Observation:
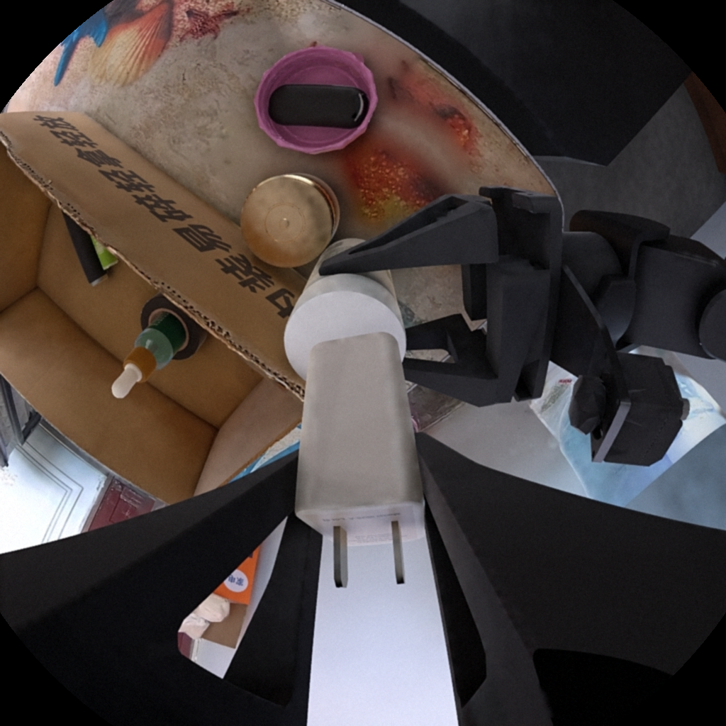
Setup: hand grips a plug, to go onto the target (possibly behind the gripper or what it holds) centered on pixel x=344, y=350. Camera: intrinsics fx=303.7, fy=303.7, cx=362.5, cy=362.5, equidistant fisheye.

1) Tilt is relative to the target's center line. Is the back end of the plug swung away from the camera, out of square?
Yes
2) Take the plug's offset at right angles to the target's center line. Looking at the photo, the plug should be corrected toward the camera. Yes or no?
No
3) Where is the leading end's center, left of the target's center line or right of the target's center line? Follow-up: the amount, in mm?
7.3 mm right
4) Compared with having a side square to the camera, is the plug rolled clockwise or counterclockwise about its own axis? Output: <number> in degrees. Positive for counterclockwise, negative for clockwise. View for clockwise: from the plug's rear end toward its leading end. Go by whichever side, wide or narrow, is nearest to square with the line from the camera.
+9
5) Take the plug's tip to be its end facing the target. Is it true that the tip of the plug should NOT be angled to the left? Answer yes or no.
yes
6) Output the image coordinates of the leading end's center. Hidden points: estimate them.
(362, 380)
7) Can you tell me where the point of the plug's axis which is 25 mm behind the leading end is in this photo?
(366, 448)
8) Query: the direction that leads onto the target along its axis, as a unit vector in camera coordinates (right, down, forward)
[0.01, -0.58, 0.81]
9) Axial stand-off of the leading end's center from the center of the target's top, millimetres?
27.2 mm
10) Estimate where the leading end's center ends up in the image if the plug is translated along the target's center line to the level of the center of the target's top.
(363, 337)
